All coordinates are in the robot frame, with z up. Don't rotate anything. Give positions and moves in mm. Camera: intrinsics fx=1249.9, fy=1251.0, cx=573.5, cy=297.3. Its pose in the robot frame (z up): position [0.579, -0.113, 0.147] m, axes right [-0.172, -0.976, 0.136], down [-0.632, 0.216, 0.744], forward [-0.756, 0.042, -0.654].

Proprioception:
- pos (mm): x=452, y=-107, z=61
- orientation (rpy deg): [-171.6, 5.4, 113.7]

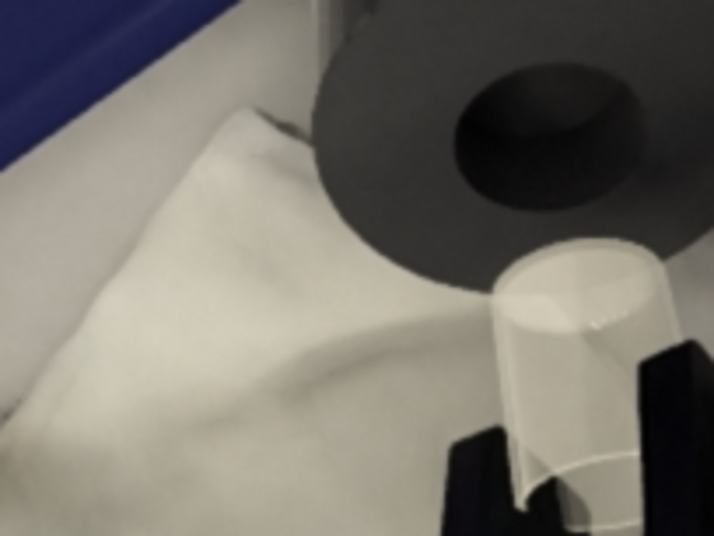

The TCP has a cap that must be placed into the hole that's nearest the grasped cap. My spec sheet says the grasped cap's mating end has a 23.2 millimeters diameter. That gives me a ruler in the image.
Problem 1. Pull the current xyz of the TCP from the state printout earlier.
x=452, y=-107, z=61
